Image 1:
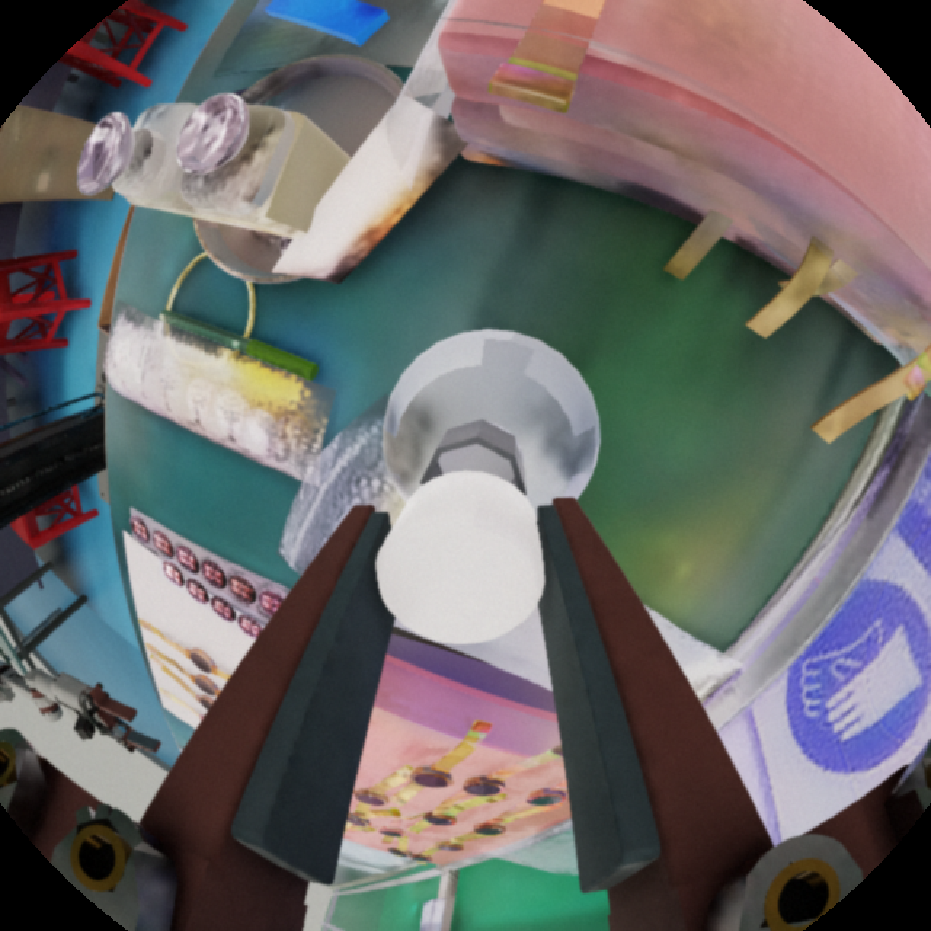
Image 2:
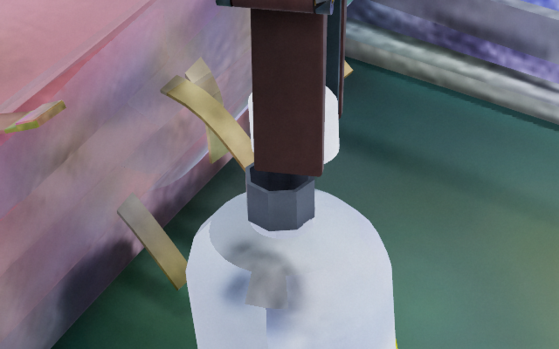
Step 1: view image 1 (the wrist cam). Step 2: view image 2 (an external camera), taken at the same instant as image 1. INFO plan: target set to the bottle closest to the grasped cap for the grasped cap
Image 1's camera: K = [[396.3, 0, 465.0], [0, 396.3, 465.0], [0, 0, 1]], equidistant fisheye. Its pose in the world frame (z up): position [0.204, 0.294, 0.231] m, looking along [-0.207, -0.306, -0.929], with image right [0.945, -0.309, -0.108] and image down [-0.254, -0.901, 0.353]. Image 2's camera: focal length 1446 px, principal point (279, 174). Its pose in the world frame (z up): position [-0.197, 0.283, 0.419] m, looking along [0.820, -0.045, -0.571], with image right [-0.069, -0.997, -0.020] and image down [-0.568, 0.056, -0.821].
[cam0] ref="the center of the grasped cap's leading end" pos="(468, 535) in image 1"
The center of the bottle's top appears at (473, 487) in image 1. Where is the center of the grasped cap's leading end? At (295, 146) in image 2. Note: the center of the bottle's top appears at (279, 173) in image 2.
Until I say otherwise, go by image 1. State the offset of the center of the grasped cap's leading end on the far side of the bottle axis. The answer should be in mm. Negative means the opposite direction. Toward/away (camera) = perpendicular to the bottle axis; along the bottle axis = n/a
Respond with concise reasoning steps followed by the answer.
Image 1: leading end at (468, 535), bottle at (473, 487)
Image 2: leading end at (295, 146), bottle at (279, 173)
Let g be the gap along the axis, d the offset away from image 1's camera, and s the offset to the right in image 1
s ≈ 1.0 mm
In image 1 it looks 9.5 mm out along the axis: 0.41 g + 0.91 d - 0.01 s = 9.5
In image 2 it looks 8.5 mm out along the axis: 0.82 g - 0.24 d + 0.52 s = 8.5
Solving: g = 11.3 mm, d = 5.4 mm
Answer: +5.4
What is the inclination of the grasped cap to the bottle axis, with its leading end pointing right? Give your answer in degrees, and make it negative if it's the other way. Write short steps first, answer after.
Leading end at (468, 535)
10 mm back along its center line: (466, 564)
If it were straight, that would be at (462, 563)
The difference has a component of 3.9 px right
At about 5.62 px/mm, that's 3.9 / 5.62 = 0.7 mm
Its rear end leans asin(0.7 / 10) = 4° that way, so its leading end points left
Answer: -4
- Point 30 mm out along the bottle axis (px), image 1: (455, 567)
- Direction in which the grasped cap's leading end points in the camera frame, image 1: [0.04, -0.37, 0.93]
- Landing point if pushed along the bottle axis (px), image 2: (295, 175)
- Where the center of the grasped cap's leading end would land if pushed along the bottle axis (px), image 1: (473, 509)
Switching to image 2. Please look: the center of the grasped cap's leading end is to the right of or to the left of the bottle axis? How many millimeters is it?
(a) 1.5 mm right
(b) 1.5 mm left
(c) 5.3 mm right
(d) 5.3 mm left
c
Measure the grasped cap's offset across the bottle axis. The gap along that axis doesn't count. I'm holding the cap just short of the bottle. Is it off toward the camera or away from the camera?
It's off toward the camera.
